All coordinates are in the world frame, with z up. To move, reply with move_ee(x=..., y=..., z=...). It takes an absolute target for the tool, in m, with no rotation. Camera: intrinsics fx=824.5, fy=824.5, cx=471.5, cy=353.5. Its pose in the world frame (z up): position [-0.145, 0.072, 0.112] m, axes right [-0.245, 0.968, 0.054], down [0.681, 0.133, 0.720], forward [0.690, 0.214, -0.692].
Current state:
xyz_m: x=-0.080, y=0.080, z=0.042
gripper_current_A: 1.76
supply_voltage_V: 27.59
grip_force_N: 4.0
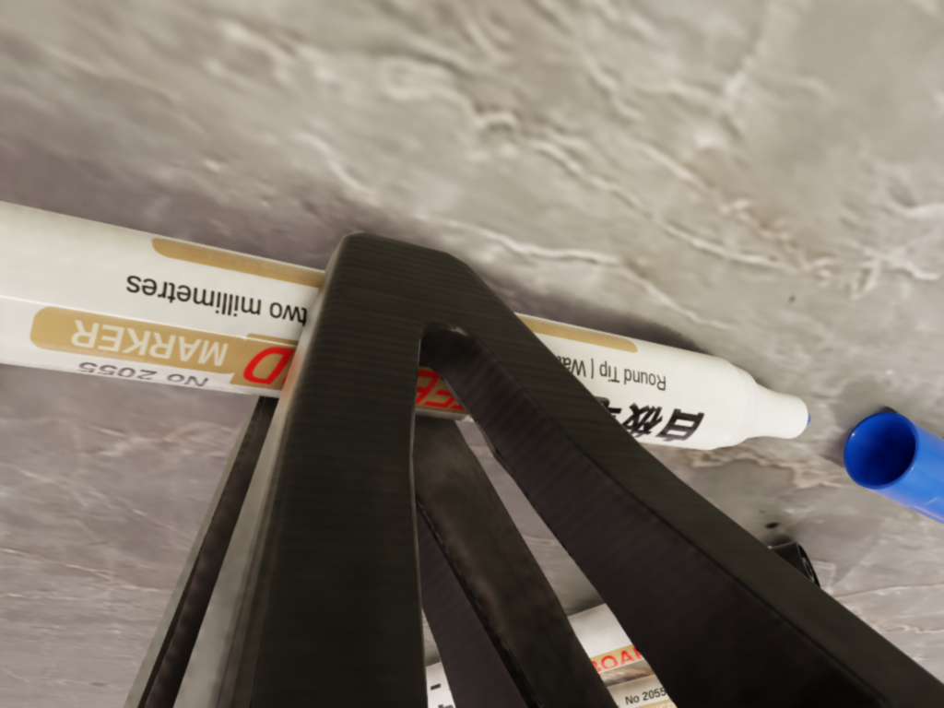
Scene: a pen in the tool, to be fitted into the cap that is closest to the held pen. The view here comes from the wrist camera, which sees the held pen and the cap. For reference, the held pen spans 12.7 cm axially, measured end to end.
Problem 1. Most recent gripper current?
1.76 A

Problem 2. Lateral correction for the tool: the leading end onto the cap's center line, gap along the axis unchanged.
move_ee(x=-0.080, y=0.080, z=0.040)
